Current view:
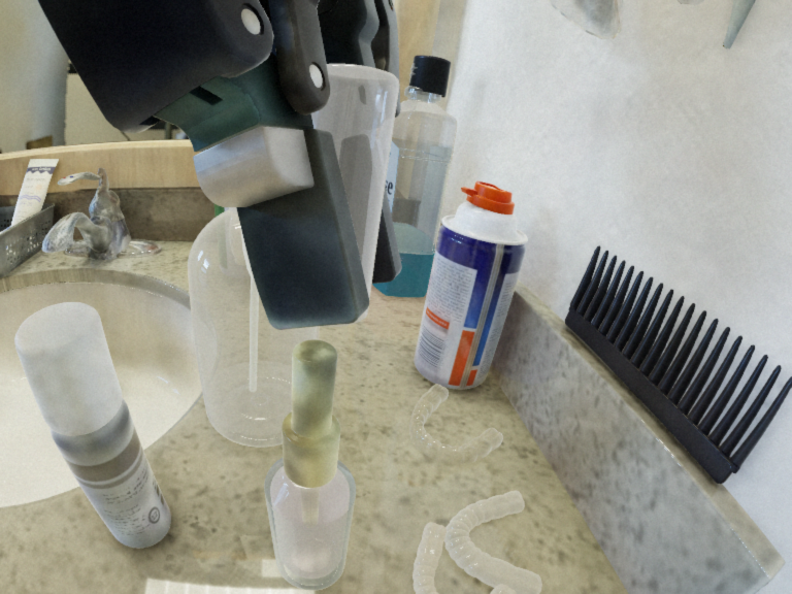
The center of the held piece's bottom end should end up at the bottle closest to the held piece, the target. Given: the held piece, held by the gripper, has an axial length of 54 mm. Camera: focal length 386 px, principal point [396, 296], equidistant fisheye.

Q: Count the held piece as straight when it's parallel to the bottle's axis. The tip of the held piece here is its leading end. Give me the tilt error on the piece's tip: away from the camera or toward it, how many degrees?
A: Toward the camera, 4°
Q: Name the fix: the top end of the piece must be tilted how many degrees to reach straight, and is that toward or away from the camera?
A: 4 degrees toward the camera
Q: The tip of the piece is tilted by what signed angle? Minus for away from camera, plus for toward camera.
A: +4°
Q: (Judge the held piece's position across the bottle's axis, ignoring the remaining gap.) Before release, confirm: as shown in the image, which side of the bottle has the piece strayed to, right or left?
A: Right
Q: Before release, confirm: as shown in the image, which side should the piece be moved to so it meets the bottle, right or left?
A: Left
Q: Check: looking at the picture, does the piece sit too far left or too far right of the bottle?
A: Too far right
